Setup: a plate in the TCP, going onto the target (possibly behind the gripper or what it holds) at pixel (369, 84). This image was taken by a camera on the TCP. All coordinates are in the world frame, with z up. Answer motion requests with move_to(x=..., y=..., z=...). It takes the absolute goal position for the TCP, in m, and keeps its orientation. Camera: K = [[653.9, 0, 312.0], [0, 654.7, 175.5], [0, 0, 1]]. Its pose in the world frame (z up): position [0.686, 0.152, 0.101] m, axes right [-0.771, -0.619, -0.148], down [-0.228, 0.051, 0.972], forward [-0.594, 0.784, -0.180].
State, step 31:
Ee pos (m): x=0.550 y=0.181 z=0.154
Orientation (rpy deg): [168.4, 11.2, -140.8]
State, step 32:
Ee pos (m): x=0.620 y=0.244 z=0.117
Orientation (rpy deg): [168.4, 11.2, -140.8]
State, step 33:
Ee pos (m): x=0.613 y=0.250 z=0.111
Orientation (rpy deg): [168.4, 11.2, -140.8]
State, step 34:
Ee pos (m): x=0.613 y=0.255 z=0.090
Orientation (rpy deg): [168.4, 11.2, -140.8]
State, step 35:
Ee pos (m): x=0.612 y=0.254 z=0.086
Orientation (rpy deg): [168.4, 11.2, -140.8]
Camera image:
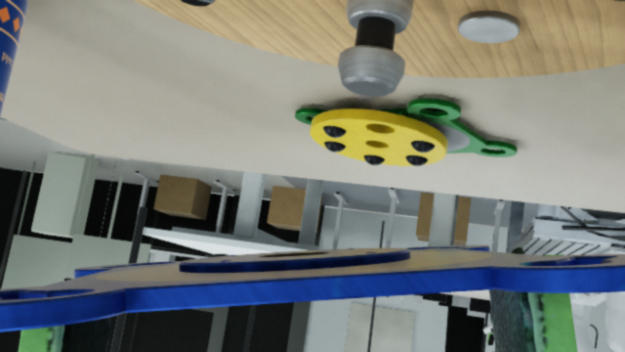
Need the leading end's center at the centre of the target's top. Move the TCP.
move_to(x=0.611, y=0.241, z=0.055)
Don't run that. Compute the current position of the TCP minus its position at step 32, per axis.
x=-0.008 y=0.010 z=-0.031
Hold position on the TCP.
move_to(x=0.612, y=0.254, z=0.086)
